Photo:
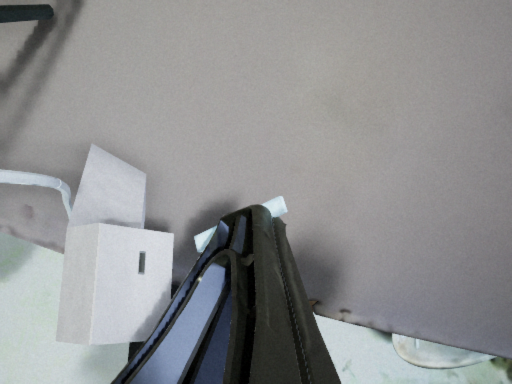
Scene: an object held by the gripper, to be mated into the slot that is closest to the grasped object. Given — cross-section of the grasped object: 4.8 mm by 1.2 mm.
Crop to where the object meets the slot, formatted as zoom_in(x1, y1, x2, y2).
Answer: zoom_in(120, 200, 220, 300)
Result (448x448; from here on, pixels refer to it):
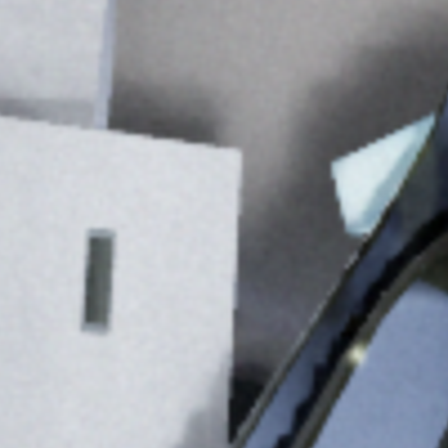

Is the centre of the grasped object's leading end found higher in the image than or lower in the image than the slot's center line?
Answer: higher

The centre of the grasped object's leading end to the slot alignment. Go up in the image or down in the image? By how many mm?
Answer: 3.8 mm down

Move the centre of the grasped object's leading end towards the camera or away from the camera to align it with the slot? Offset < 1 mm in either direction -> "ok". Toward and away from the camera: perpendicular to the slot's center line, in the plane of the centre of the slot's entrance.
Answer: towards

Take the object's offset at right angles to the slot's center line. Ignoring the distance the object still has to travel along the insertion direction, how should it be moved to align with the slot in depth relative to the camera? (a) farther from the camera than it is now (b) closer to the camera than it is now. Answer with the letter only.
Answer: b

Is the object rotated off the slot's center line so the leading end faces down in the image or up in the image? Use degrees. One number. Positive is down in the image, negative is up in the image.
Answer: 15

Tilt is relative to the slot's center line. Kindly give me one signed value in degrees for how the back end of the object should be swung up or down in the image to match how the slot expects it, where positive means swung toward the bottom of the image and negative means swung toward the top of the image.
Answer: +15°

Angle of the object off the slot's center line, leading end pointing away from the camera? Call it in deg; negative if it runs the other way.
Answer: -1

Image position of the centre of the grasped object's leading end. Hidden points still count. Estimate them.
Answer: (344, 199)

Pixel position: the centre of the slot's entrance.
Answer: (98, 281)

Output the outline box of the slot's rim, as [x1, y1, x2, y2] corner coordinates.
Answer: [83, 236, 113, 325]

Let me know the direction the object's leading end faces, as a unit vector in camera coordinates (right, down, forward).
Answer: [-0.74, 0.38, 0.56]

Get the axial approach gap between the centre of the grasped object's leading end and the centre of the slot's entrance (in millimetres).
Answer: 14.0
